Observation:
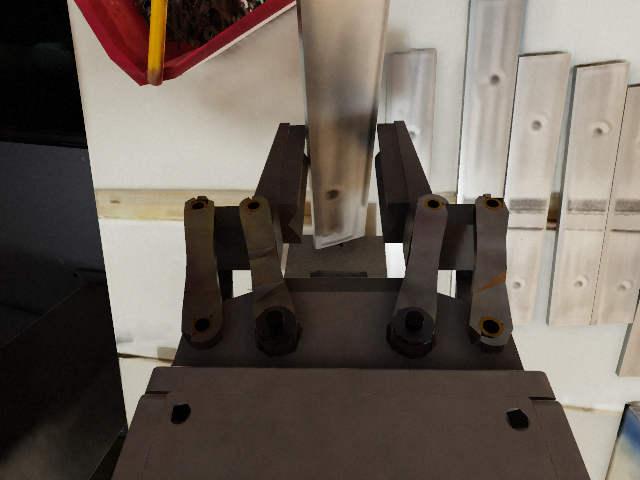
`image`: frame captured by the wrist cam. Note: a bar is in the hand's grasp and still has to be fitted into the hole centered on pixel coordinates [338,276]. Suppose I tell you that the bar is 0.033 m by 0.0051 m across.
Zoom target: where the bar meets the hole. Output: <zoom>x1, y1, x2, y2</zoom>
<zoom>170, 40, 470, 340</zoom>
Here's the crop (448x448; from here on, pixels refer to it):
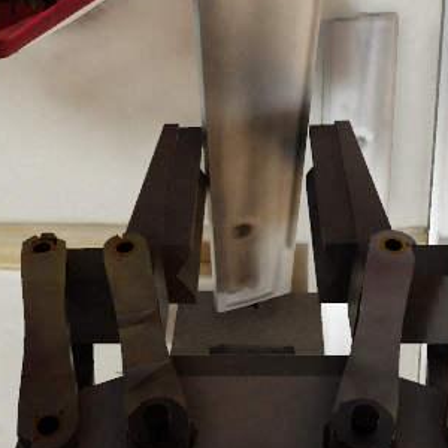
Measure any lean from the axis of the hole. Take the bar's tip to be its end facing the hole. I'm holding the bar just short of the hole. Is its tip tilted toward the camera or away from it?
Away from the camera.
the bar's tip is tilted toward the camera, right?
no
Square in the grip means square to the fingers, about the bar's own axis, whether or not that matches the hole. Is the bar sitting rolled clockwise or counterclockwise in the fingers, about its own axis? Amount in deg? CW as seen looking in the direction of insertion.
20° counterclockwise
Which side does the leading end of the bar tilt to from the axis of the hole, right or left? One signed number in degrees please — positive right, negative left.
-1
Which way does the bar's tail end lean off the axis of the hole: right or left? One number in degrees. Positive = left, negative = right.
-1
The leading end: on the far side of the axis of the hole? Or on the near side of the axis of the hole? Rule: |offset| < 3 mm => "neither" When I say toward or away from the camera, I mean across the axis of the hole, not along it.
Far side
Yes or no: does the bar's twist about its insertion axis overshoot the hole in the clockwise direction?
No
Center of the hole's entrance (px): (251, 352)
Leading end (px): (252, 298)
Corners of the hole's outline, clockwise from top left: (210, 344), (294, 345), (295, 361), (208, 359)
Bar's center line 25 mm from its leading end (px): (253, 261)
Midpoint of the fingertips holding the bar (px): (256, 156)
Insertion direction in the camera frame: [0.04, 0.70, 0.72]
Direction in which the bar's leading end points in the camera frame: [0.03, 0.58, 0.82]
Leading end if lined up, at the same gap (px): (251, 331)
